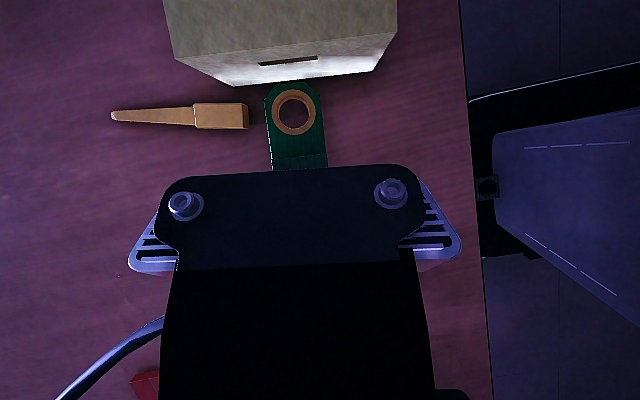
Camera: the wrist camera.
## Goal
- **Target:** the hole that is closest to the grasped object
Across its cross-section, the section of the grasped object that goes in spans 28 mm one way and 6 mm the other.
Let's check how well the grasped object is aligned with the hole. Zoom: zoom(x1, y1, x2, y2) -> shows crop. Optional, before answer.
zoom(180, 0, 360, 180)
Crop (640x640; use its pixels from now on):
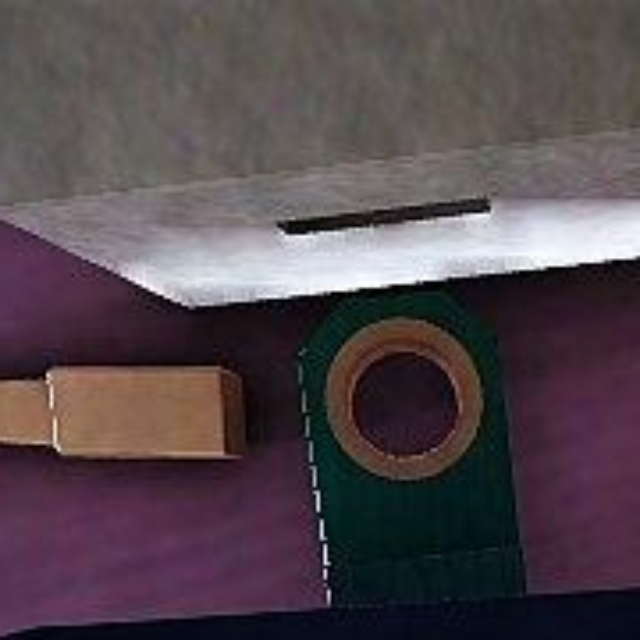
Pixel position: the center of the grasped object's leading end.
[392, 302]
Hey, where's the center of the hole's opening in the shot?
[385, 217]
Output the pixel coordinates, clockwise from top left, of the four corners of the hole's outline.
[273, 222], [490, 196], [492, 211], [287, 236]
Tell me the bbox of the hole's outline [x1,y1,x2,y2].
[273, 196, 492, 236]
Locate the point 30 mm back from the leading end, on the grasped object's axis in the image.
[418, 517]
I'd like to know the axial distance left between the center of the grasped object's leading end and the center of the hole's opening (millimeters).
10 mm
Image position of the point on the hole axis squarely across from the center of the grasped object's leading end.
[394, 298]
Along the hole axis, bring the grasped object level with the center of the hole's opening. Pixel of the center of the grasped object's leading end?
[383, 223]
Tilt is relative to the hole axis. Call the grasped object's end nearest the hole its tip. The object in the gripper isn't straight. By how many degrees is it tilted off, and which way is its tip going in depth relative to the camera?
7°, tip away from the camera
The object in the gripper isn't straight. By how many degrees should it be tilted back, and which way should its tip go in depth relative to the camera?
7°, tip toward the camera
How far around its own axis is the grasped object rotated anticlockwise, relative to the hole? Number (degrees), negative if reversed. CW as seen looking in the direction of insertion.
-8
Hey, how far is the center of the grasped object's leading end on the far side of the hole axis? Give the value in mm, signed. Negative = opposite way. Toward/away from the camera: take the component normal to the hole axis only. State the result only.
3
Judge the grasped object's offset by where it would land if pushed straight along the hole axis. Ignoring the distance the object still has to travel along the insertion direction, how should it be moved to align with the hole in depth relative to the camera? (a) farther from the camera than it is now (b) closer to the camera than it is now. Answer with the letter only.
b
